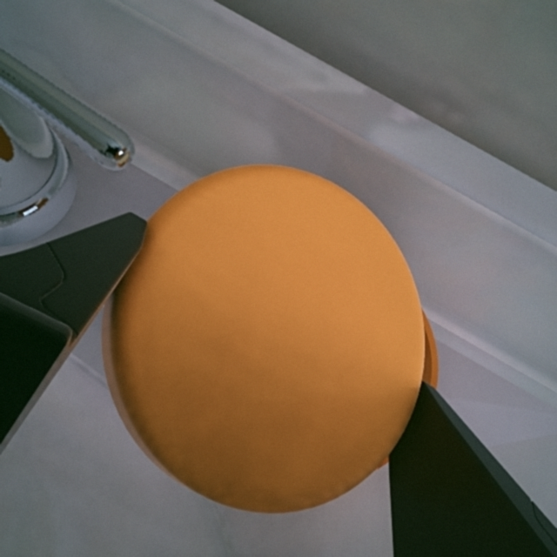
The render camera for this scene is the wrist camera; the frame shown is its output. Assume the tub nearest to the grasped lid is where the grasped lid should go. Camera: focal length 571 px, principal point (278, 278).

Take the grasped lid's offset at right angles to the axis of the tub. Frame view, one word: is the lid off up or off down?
down
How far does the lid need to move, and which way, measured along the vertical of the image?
7.2 mm toward the top
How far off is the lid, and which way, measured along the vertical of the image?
7.2 mm toward the bottom
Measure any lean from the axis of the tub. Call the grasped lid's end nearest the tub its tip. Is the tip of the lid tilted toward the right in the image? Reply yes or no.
no
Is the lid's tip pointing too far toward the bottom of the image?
No
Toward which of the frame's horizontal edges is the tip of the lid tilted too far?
Toward the top edge
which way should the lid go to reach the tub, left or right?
right
